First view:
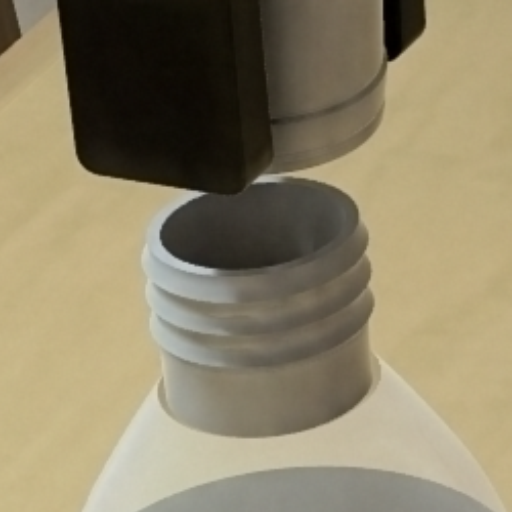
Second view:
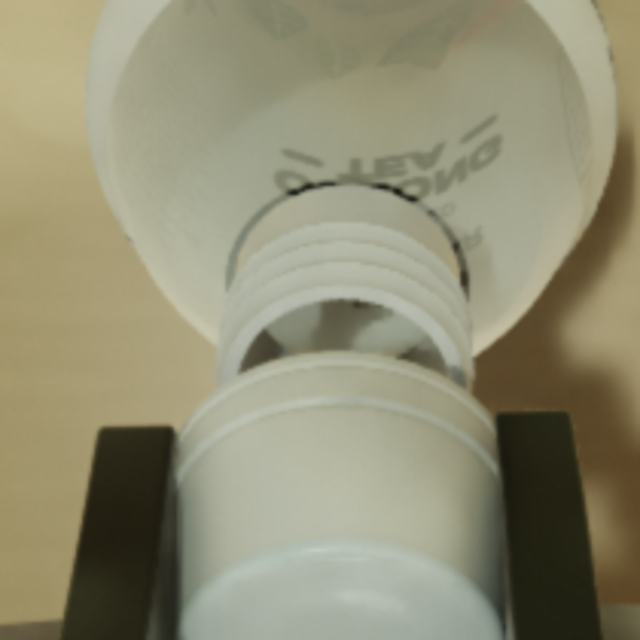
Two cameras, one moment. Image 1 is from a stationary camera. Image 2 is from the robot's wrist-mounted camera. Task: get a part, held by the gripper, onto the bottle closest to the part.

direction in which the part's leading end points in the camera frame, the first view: [0.01, 0.77, 0.64]

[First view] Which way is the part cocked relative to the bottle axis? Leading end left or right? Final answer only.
left

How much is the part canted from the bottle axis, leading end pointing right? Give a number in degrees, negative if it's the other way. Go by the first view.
-7
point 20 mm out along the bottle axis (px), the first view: (235, 66)
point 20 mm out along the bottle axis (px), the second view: (340, 507)
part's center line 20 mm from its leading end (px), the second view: (339, 636)
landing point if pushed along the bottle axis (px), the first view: (252, 225)
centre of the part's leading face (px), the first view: (240, 105)
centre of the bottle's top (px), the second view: (343, 390)
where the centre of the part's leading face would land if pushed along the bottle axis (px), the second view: (343, 391)

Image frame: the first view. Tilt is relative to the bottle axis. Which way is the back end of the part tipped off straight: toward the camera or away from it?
The back end is tipped toward the camera.
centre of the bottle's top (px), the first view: (252, 225)
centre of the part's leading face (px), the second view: (340, 478)

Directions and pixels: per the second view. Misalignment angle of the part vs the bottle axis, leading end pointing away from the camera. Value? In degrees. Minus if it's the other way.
-8

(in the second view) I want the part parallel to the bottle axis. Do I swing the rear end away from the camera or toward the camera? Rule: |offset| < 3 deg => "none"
toward
